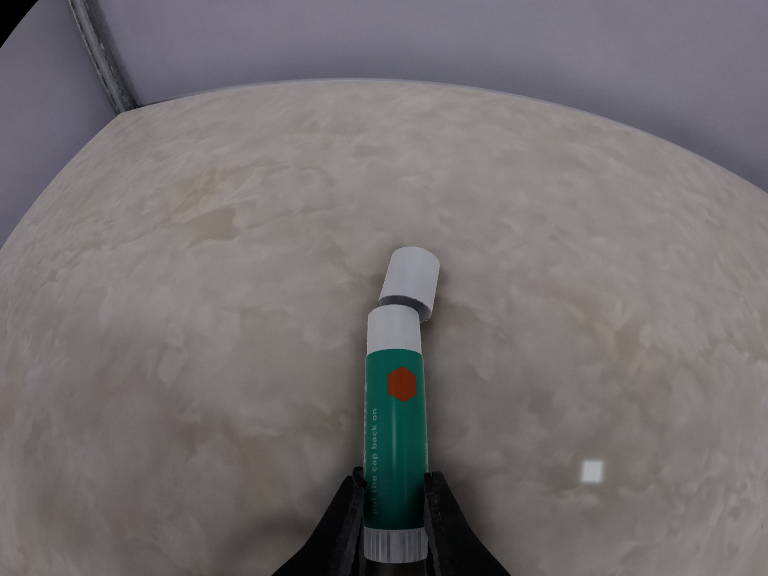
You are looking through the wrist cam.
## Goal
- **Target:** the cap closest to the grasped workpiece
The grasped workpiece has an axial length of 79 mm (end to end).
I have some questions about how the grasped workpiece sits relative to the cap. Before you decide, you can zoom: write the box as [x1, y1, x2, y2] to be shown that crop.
[280, 240, 540, 500]
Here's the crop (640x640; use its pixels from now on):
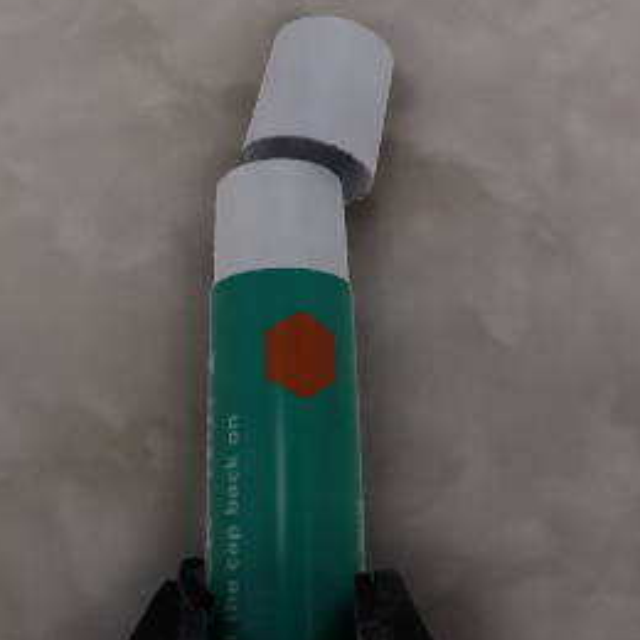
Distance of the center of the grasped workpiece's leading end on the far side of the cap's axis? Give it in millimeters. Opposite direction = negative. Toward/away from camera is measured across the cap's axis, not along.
1
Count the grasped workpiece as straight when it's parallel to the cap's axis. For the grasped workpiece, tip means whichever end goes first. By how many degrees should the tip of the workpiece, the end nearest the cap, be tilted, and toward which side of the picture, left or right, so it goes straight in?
14° to the right
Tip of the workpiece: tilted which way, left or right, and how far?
14° to the left
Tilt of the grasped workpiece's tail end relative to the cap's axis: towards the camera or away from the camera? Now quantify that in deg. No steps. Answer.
towards, 1 degree
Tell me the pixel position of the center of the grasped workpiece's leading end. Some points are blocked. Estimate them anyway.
(279, 188)
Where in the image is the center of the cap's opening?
(306, 172)
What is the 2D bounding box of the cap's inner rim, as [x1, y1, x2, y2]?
[245, 137, 369, 203]
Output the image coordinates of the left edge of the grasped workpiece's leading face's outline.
(216, 186)
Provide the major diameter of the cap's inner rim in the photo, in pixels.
126 px
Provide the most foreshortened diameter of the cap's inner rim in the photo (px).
60 px
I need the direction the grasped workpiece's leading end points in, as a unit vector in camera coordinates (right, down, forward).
[0.00, -0.84, 0.54]
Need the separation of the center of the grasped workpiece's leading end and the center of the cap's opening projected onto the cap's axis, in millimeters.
3 mm
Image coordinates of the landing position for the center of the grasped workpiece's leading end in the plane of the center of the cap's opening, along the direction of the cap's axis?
(284, 169)
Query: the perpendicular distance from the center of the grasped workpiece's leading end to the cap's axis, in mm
3 mm
